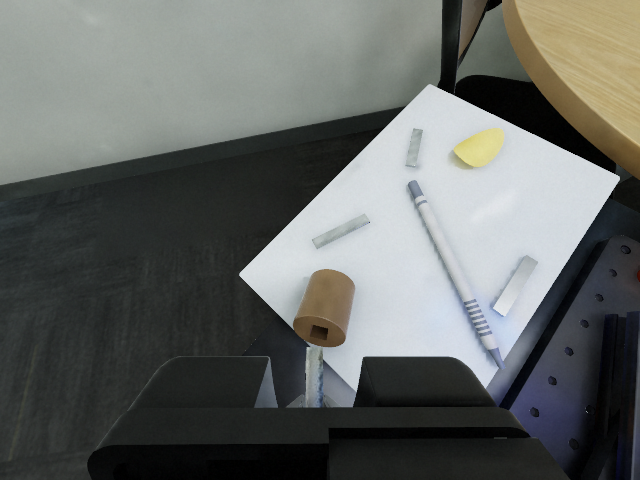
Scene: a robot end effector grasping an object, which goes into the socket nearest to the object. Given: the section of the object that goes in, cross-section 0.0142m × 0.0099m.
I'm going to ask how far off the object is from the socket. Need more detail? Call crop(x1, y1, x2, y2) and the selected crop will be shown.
crop(220, 310, 360, 450)
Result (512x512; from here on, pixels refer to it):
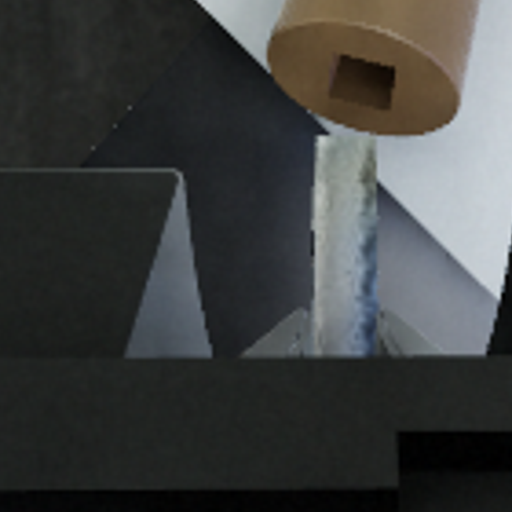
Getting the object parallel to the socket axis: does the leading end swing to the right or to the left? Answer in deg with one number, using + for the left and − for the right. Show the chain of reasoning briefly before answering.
Leading end at [344, 151]
20 mm back along its center line: [343, 279]
If it were straight, that would be at [310, 272]
The difference has a component of 34.1 px to the right
At about 6.43 px/mm, that's 34.1 / 6.43 = 5.3 mm
Its back end leans asin(5.3 / 20) = 15° that way, so its leading end points to the left
=> -15
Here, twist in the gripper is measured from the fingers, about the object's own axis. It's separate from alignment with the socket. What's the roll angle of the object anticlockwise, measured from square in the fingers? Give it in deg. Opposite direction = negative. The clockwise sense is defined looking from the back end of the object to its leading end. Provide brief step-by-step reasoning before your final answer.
Across its leading end, its midline runs from [315, 151] to [373, 152]
Square in the fingers, that would run from [315, 151] to [373, 151]
So it's rolled about 2° clockwise
=> -2
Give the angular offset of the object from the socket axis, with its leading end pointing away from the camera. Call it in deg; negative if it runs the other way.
-2
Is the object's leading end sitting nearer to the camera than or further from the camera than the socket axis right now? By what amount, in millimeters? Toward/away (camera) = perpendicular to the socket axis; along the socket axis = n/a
2.6 mm nearer
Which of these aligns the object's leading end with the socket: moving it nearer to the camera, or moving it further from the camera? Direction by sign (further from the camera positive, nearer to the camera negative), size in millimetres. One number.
2.6
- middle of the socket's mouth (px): [360, 82]
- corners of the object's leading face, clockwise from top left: [316, 133], [375, 134], [370, 168], [314, 167]
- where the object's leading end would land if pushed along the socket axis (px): [365, 76]
